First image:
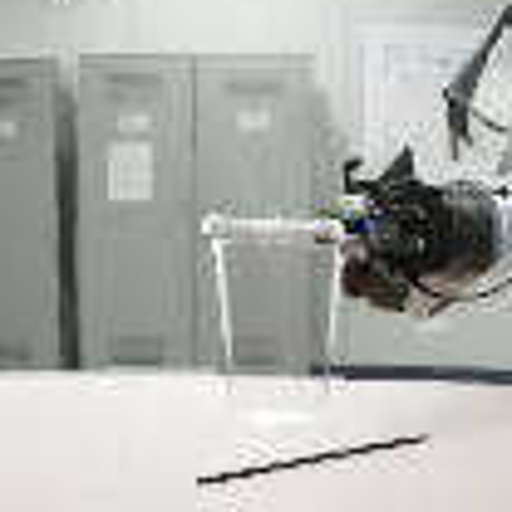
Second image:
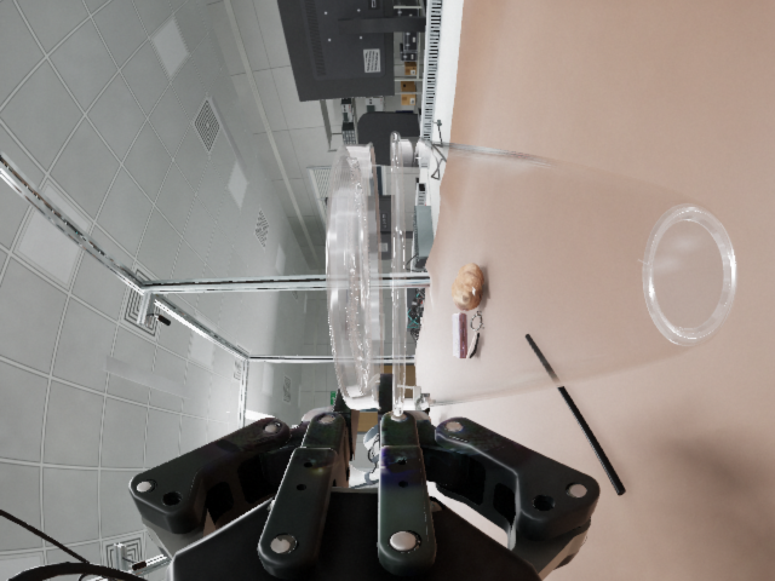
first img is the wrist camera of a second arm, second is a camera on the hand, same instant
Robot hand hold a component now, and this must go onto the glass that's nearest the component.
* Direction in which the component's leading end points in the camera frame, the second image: [1.00, -0.04, -0.02]
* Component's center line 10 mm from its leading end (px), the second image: [353, 276]
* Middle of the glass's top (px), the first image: [279, 240]
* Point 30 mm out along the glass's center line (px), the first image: [279, 201]
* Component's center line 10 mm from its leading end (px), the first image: [272, 220]
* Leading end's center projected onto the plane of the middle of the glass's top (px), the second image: [391, 275]
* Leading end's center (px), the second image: [378, 275]
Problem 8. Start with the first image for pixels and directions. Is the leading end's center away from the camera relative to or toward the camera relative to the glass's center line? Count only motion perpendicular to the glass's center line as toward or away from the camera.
Toward
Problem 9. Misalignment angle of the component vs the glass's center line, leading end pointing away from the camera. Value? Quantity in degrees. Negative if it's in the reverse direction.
1
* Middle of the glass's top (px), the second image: [391, 274]
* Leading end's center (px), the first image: [272, 234]
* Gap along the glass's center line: 5 mm
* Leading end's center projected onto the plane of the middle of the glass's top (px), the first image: [272, 240]
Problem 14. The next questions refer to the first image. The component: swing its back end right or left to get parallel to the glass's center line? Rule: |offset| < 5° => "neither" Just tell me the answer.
neither
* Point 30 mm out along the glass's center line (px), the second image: [308, 276]
